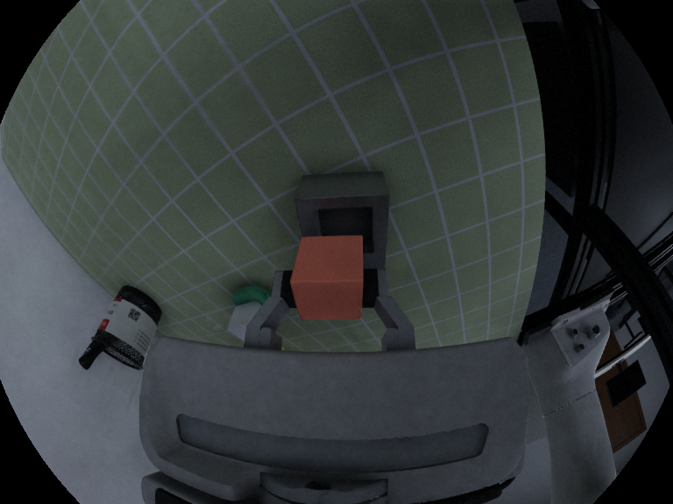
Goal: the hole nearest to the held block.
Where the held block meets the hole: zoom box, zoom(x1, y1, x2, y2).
zoom(260, 170, 400, 310)
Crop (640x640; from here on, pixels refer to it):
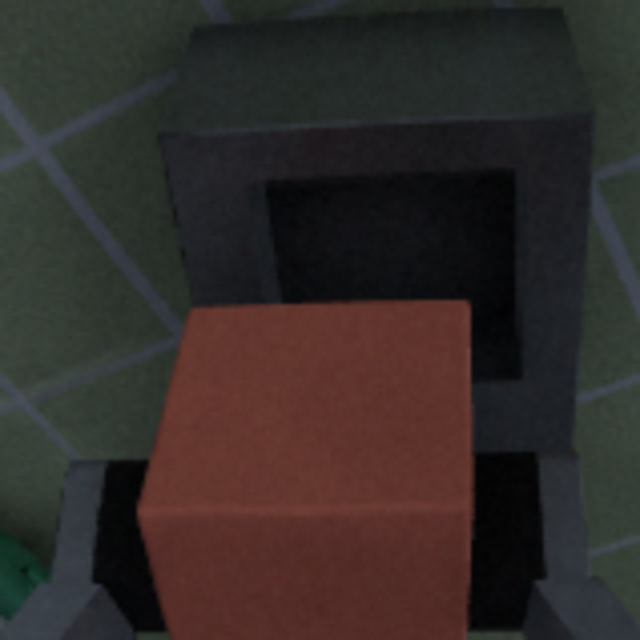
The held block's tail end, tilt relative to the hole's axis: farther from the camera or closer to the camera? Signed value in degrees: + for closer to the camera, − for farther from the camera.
-1
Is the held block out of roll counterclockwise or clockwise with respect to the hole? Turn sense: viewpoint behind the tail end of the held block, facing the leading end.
Clockwise
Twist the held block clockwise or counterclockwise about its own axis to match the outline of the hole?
Counterclockwise
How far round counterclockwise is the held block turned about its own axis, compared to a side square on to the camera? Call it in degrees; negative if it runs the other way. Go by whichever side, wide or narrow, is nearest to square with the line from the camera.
+6
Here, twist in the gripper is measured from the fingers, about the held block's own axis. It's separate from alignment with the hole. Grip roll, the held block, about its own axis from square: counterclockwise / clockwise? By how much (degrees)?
Clockwise, 1 degree
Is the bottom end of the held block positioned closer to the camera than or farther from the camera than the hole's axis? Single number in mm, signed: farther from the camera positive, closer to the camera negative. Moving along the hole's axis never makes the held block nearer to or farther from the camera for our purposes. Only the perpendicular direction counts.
+6
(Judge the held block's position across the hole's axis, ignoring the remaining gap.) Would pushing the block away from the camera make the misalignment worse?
Yes
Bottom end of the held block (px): [335, 402]
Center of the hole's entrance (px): [393, 287]
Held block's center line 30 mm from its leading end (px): [323, 586]
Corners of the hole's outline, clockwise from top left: [244, 181], [527, 167], [522, 380], [278, 390]
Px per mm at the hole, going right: 7.2
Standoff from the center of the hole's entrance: 17 mm
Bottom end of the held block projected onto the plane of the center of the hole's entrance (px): [339, 320]
